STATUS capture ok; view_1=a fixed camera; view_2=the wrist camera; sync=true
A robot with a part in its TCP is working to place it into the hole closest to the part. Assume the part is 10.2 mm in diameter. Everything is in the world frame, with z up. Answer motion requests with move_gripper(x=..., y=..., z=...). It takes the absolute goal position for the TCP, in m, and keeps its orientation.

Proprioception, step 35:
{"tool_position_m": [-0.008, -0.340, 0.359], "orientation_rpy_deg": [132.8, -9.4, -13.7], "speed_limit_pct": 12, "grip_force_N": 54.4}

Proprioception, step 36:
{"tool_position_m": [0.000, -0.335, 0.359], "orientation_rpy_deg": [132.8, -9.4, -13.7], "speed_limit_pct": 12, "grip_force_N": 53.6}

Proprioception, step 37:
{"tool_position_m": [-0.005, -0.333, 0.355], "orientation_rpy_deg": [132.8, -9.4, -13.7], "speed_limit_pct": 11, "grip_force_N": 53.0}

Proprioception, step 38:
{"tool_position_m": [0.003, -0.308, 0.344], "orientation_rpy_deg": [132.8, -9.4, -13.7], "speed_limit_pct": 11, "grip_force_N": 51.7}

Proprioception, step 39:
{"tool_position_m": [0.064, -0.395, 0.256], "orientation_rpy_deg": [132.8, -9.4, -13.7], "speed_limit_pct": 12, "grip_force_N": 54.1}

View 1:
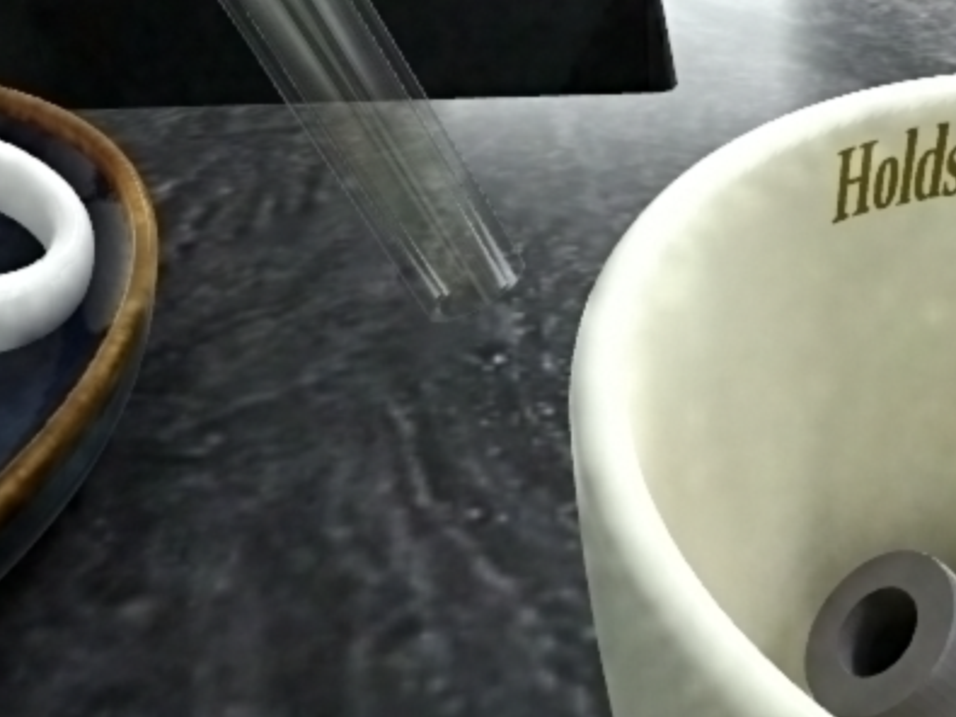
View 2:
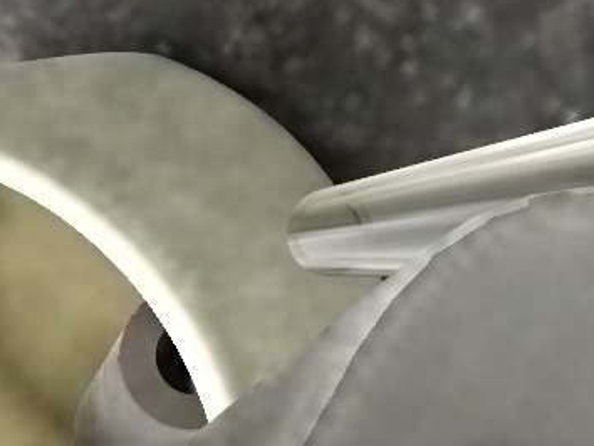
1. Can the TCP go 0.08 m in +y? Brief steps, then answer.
Now at [0.064, -0.395, 0.256]
Move by [0.000, 0.080, 0.000]
x: 0.064 + 0.000 = 0.064
y: -0.395 + 0.080 = -0.315
z: 0.256 + 0.000 = 0.256
=> move_gripper(x=0.064, y=-0.315, z=0.256)

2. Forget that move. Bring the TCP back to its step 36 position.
move_gripper(x=0.000, y=-0.335, z=0.359)
